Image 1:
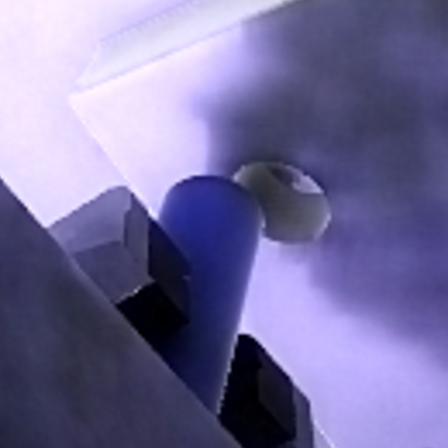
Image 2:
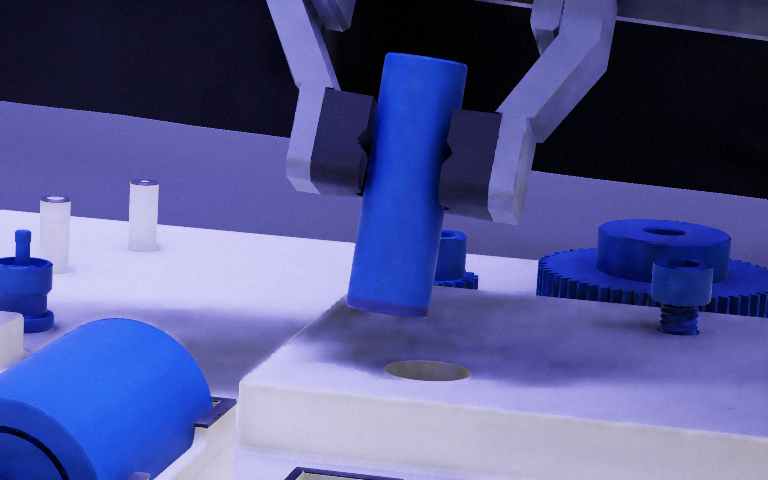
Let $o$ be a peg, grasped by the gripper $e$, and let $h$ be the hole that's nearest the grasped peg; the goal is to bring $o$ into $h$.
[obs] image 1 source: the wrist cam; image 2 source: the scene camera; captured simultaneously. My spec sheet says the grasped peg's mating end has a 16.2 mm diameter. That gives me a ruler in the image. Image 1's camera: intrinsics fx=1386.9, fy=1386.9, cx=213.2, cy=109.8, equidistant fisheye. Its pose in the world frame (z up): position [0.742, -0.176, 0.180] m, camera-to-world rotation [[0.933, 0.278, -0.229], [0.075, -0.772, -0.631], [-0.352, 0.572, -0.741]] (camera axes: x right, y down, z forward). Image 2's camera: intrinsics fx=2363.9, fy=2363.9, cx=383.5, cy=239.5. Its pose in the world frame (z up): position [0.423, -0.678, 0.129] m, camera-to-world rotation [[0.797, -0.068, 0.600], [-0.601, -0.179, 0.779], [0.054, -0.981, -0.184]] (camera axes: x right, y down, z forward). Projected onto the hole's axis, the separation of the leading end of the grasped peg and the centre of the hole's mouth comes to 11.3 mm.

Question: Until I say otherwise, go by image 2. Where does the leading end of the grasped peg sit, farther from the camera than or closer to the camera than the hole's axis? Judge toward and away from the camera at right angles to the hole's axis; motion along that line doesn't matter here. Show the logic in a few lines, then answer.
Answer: Image 2: leading end at (386, 312), hole at (427, 370)
Image 1: leading end at (213, 214), hole at (279, 204)
Let g be the gap along the axis, d the offset away from image 2's camera, and s the offset to the right in image 2
s ≈ -8.6 mm
In image 2 it looks 10.6 mm out along the axis: 0.97 g + 0.24 d = 10.6
In image 1 it looks 6.1 mm out along the axis: 0.7 g - 0.65 d + 0.3 s = 6.1
Solving: g = 11.2 mm, d = -1.3 mm
Answer: closer

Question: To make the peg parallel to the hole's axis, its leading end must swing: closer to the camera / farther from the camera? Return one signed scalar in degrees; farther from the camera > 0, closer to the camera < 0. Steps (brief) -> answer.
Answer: If it were straight, the peg would be seen about 78° from end-on
It's seen about 87° from end-on
Its back end leans 87 - 78 = 9° farther from the camera, so its leading end points closer to the camera
Answer: 9

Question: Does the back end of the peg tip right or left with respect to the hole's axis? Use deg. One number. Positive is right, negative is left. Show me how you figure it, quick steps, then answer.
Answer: Leading end at (386, 312)
30 mm back along its center line: (409, 159)
If it were straight, that would be at (395, 160)
The difference has a component of 14.5 px right
At about 5.19 px/mm, that's 14.5 / 5.19 = 2.8 mm
Its back end leans asin(2.8 / 30) = 5° that way, so its leading end points left
Answer: 5

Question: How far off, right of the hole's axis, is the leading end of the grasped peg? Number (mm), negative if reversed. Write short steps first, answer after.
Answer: Leading end at (386, 312), hole at (427, 370)
Gap along the axis ≈ 11.3 mm
Pushed straight in, it lands at (383, 369)
Its miss has a component of 44.2 px left
Scale that way ≈ 5.12 px/mm
Offset = 44.2 / 5.12 = 8.6 mm
Answer: -8.6
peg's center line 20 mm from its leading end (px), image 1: (187, 300)
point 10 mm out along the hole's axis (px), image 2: (430, 320)
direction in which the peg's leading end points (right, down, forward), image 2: [-0.15, 0.99, 0.03]
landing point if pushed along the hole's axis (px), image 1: (237, 170)
